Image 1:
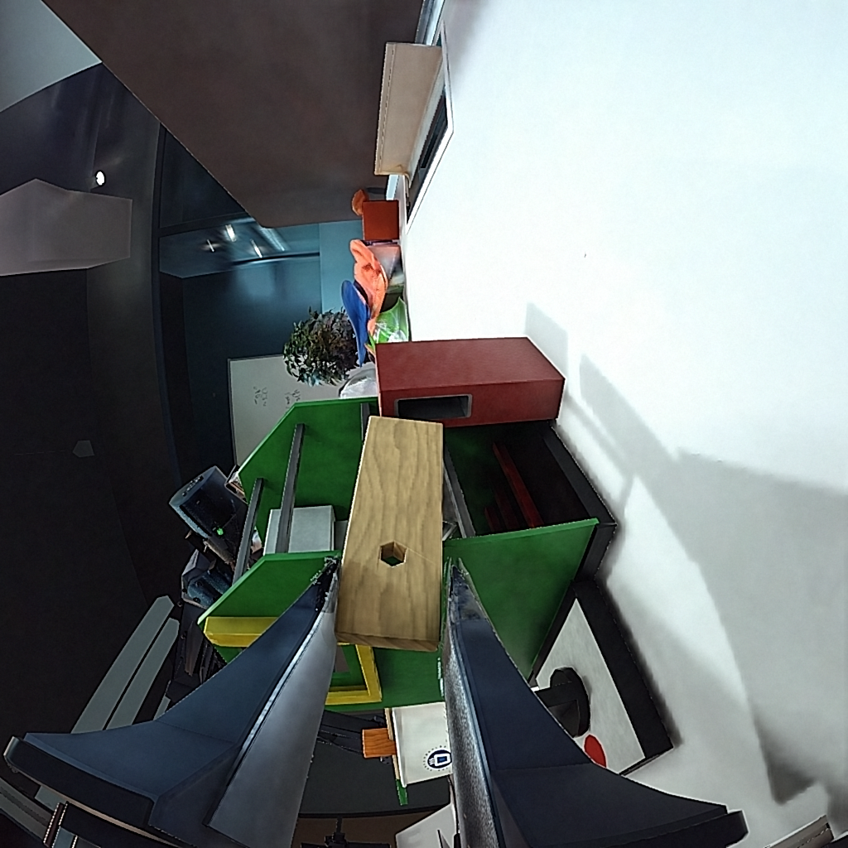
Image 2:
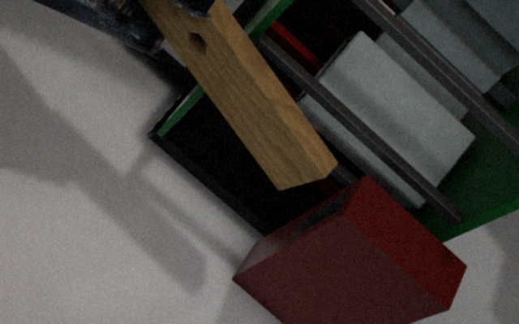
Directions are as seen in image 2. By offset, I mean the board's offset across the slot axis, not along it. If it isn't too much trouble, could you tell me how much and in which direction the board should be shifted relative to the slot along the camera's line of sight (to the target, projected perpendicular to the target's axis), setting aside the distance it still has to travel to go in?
11 mm away from the camera
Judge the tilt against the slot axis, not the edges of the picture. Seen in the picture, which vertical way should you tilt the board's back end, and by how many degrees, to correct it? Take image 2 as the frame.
Down, 11°
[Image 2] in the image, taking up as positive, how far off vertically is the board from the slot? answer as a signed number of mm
+7 mm
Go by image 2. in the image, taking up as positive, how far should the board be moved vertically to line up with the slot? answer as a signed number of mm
-7 mm
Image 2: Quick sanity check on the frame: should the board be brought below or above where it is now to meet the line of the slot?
Below
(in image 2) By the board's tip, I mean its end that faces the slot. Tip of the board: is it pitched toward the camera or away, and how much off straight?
Away, 4°
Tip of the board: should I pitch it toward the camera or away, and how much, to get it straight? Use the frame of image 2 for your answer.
Toward, 4°
